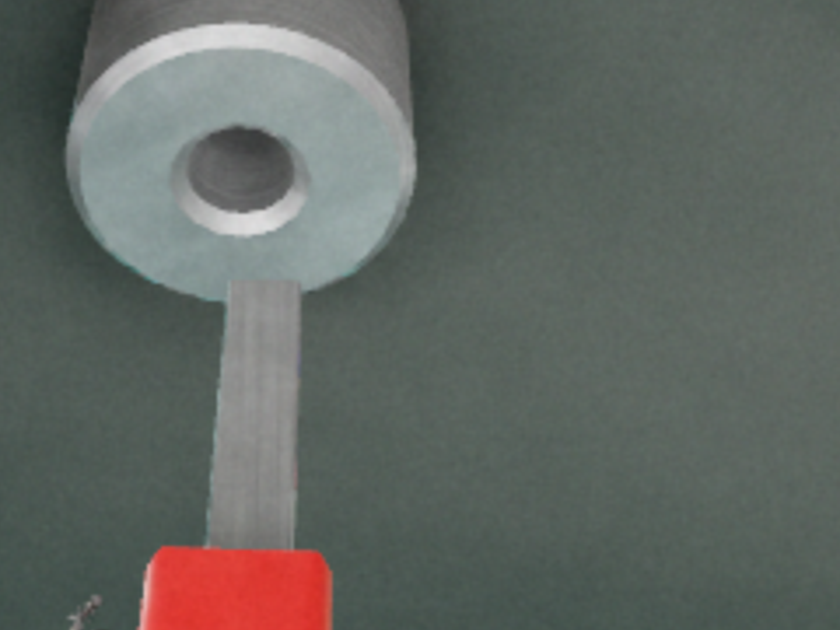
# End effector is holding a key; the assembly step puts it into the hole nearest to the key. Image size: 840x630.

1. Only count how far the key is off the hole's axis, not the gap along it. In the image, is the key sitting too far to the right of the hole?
Yes
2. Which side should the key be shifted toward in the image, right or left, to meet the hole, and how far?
Left, 3.8 mm
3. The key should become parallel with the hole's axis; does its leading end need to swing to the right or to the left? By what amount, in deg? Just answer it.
Left, 1 degree
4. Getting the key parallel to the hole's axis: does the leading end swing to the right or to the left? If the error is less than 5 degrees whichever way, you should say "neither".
neither
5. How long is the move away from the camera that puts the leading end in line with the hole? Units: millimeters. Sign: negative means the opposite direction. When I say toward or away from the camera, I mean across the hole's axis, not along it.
5.5
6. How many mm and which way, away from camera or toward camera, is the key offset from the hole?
5.5 mm toward the camera.
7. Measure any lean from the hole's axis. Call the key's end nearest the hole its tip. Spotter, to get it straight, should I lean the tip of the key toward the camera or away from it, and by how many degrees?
Toward the camera, 4°
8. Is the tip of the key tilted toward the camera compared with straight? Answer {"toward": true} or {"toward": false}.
{"toward": false}
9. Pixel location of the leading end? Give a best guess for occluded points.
(265, 305)
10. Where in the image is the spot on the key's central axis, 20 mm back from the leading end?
(257, 426)
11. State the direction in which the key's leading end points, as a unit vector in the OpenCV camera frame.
[0.02, -0.52, 0.85]
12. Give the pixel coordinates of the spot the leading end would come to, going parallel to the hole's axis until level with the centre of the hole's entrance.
(272, 147)
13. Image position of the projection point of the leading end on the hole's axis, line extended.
(228, 340)
